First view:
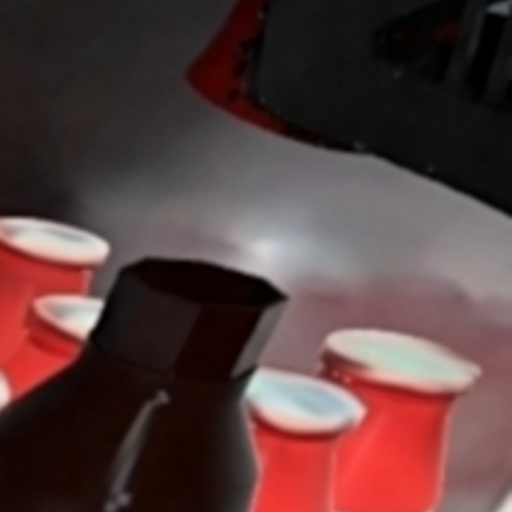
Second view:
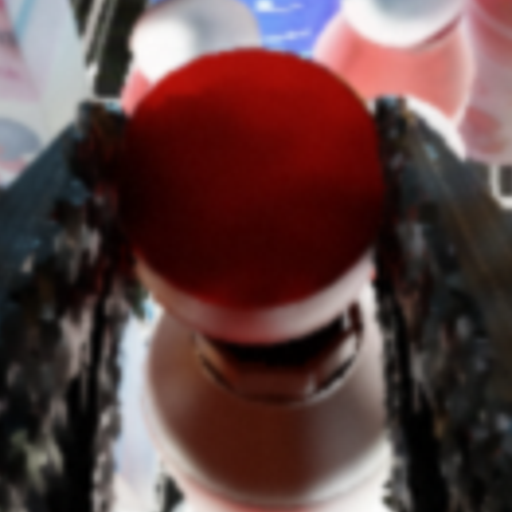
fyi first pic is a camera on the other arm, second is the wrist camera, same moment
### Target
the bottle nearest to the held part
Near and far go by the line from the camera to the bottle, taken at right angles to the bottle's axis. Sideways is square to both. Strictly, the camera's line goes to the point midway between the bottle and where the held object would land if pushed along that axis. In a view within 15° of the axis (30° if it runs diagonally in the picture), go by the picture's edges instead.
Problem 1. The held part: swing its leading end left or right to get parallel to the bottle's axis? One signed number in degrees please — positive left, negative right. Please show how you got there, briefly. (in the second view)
Leading end at (253, 214)
10 mm back along its center line: (251, 187)
If it were straight, that would be at (251, 172)
The difference has a component of 0.0 px left
At about 9.3 px/mm, that's 0.0 / 9.3 = 0.0 mm
Its top leans asin(0.0 / 10) = 0° that way
Answer: 0

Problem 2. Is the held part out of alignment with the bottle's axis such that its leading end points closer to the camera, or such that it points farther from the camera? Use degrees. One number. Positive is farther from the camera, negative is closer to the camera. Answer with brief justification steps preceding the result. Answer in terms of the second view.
If it were straight, the held part would be seen about 27° from end-on
It's seen about 17° from end-on
Its top leans 27 - 17 = 10° closer to the camera, so its leading end points farther from the camera
Answer: +10

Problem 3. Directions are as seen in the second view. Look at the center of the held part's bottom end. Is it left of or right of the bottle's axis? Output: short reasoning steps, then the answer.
Leading end at (253, 214), bottle at (275, 295)
Gap along the axis ≈ 26.1 mm
Pushed straight on, it lands at (259, 296)
Its miss has a component of 15.8 px left
Scale that way ≈ 7.12 px/mm
Offset = 15.8 / 7.12 = 2.2 mm
Answer: Left
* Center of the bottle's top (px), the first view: (202, 282)
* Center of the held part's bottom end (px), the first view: (286, 107)
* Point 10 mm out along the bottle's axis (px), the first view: (234, 217)
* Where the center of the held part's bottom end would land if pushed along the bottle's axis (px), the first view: (198, 285)
